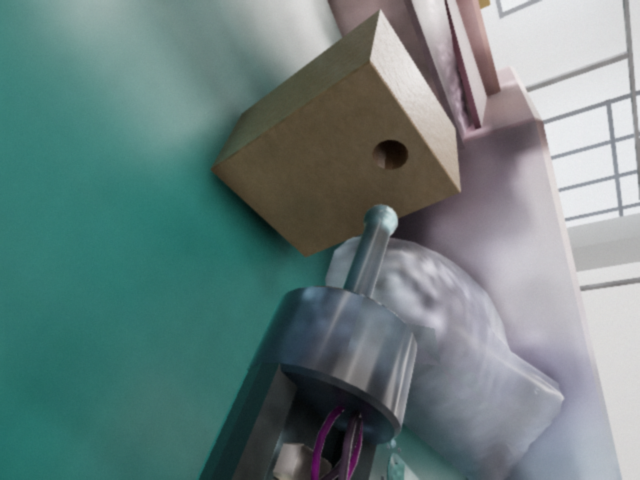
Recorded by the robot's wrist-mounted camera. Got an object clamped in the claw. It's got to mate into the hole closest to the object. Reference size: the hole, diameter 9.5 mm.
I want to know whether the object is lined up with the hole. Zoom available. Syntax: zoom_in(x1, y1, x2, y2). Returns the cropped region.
zoom_in(310, 110, 570, 370)
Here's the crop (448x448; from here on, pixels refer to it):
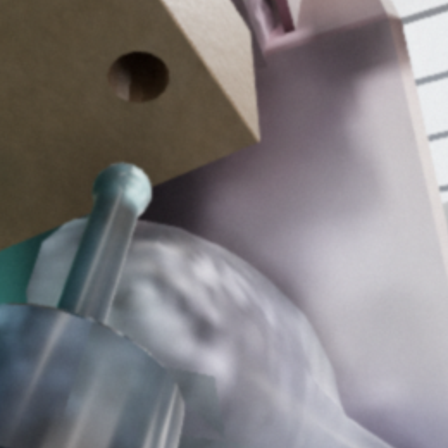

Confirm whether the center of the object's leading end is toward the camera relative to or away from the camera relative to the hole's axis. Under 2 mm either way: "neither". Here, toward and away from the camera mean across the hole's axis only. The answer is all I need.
neither

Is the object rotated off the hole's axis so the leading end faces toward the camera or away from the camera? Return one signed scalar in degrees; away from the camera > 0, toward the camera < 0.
-2

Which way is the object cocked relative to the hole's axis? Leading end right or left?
right

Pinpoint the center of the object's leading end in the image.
[127, 172]

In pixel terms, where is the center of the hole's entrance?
[138, 77]

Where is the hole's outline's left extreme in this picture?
[107, 75]

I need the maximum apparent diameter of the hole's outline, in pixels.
61

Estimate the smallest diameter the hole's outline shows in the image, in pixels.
51

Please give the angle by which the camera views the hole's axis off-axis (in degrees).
35

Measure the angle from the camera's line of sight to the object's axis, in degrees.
45

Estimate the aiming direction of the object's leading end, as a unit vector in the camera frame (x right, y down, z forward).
[0.32, -0.72, 0.62]

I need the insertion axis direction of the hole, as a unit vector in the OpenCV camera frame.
[0.17, -0.72, 0.68]

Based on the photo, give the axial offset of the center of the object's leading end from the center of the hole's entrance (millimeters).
20.9

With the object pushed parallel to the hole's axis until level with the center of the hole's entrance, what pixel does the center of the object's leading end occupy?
[136, 82]
